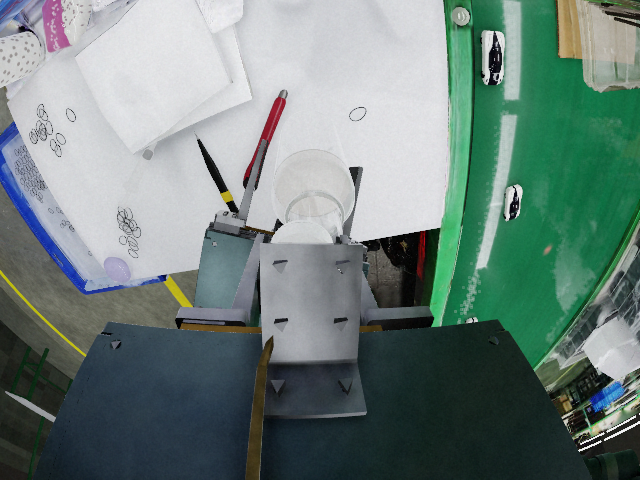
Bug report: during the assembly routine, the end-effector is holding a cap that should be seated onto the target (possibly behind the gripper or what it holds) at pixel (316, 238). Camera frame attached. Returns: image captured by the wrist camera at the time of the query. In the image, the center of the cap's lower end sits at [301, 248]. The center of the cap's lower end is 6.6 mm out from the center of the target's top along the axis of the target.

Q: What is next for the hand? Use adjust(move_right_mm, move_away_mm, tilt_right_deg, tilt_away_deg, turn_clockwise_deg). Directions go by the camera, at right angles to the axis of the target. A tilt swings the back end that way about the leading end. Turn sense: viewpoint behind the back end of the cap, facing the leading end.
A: adjust(9.3, -1.8, -1, 13, 0)
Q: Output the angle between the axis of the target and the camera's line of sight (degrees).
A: 40°
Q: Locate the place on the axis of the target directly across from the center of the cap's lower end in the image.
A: [316, 245]
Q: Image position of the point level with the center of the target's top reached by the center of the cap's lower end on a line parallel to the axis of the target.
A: [301, 241]
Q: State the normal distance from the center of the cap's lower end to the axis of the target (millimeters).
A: 9.5 mm
